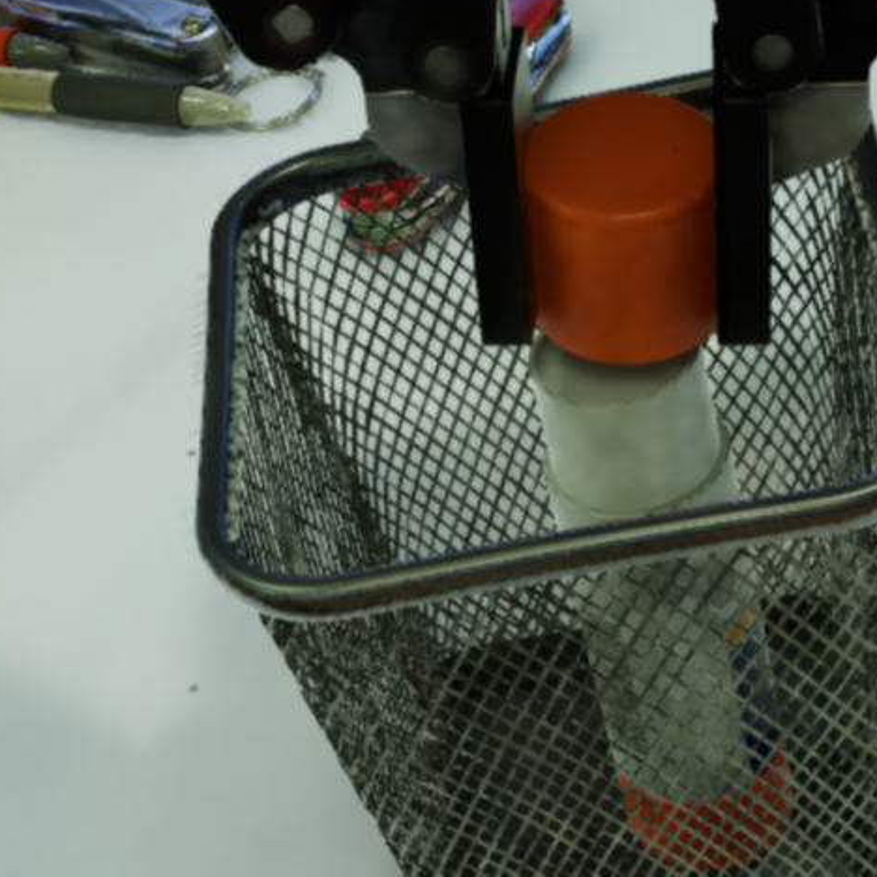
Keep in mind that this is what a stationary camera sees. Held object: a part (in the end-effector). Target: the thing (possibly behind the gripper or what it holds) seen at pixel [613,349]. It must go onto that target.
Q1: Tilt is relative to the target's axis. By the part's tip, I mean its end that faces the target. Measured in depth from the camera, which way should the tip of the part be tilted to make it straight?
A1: Toward the camera

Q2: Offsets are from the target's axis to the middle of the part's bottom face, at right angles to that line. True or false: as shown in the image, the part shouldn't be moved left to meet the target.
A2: False

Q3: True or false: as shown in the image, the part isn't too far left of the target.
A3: True

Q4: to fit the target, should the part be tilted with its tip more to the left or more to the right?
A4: right

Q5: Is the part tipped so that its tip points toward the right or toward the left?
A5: Its tip points toward the left.

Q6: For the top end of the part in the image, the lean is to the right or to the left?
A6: right

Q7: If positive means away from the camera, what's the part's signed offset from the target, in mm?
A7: +2.2 mm

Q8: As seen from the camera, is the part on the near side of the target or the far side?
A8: far

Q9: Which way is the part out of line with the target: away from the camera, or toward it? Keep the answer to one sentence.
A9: It is out of line away from the camera.
